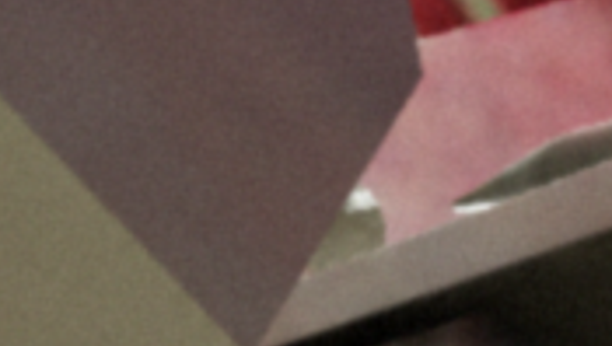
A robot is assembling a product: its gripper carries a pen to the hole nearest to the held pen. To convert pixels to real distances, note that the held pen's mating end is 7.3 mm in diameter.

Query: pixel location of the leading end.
(455, 206)
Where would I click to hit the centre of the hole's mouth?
(340, 230)
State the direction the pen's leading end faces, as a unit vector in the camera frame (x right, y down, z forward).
[-0.62, 0.16, 0.77]
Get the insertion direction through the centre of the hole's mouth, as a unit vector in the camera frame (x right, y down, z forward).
[-0.54, 0.12, 0.83]
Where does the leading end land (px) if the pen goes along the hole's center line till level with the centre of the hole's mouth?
(373, 223)
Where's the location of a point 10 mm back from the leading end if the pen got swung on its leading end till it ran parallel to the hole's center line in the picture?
(522, 192)
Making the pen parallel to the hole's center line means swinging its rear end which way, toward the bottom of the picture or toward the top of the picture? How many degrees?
Down, 1.0 degrees
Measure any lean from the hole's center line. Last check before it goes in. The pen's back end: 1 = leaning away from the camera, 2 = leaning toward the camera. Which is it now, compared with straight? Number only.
1
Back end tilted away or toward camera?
away
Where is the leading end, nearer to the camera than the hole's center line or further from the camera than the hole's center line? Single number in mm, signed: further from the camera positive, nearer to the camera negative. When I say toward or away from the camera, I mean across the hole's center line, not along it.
3.4
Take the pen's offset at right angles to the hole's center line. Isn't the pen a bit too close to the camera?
No
